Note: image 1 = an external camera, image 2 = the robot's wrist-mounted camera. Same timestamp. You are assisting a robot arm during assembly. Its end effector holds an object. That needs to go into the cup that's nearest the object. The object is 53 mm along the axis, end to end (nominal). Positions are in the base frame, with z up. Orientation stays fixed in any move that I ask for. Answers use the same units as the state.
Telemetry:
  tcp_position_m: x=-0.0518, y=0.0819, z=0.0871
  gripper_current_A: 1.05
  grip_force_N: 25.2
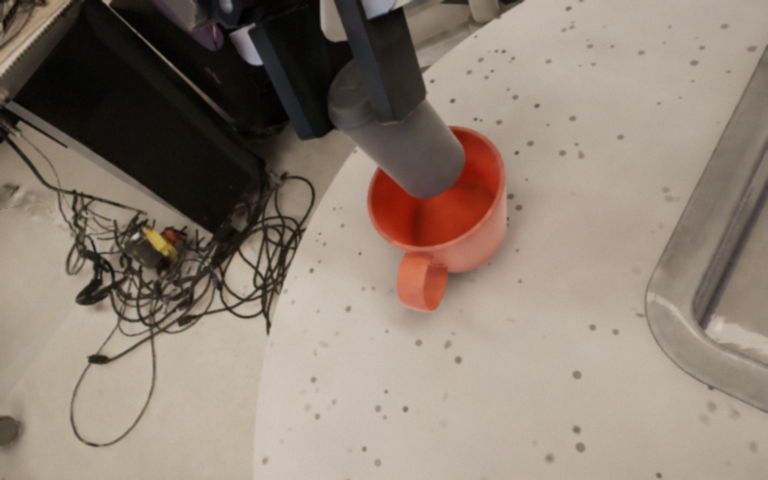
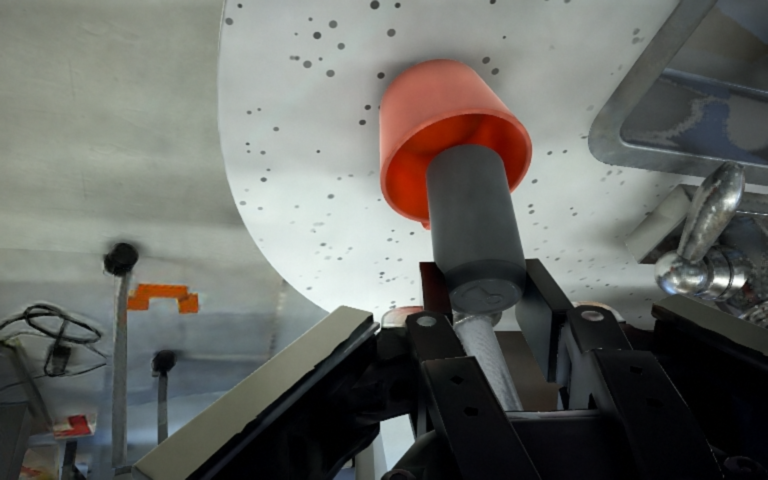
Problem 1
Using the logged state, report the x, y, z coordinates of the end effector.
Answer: x=-0.0518, y=0.0819, z=0.0871

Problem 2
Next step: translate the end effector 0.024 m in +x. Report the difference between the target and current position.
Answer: x=0.0240, y=0.0000, z=0.0000

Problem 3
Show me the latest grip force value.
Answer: 25.2 N
